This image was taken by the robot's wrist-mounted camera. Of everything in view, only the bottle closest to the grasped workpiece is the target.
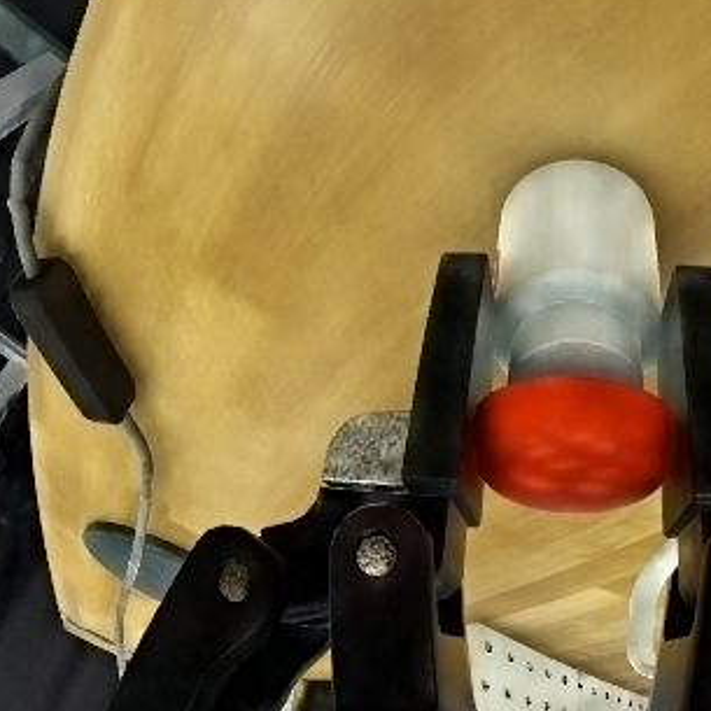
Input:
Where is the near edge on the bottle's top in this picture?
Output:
[575, 341]
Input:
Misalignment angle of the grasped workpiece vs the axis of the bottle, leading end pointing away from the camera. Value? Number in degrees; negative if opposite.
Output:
-13.7
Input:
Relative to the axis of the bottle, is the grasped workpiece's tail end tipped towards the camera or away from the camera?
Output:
Away
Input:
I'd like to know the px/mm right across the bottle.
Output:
6.3
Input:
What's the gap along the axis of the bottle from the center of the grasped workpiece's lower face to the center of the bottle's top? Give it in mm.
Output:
8 mm
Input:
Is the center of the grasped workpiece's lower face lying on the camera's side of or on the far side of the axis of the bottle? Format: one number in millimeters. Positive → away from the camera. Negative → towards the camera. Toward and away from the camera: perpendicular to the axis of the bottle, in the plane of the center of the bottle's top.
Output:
-2
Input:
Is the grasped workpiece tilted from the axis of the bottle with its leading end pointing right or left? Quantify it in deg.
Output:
Right, 1.0°
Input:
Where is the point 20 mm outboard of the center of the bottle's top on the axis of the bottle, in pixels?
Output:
[574, 501]
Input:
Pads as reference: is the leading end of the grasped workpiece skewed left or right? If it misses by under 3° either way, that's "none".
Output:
none
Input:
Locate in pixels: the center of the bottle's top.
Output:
[575, 392]
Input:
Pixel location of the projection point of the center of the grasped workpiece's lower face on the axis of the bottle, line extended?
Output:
[574, 434]
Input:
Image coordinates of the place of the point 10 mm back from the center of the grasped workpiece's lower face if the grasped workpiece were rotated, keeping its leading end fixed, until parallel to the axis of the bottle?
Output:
[573, 481]
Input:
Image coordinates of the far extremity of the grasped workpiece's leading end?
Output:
[573, 460]
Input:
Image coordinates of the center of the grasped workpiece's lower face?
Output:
[573, 424]
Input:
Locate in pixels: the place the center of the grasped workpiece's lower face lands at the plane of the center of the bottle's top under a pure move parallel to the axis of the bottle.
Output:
[574, 382]
